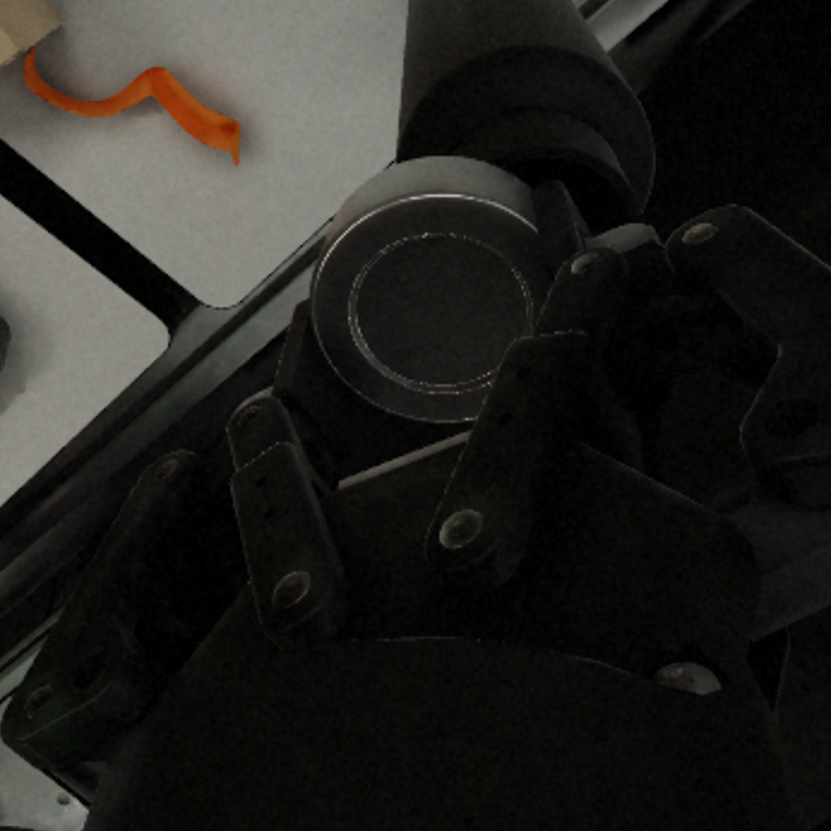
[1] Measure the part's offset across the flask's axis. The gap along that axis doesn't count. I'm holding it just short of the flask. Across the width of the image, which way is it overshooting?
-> To the left.
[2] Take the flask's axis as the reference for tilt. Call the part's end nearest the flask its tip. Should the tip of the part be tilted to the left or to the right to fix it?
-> The tip should be tilted to the left.
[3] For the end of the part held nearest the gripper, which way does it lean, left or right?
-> left
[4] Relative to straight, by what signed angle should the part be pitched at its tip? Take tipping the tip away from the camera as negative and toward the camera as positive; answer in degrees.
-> +2°
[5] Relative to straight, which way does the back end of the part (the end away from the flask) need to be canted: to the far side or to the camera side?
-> Far side
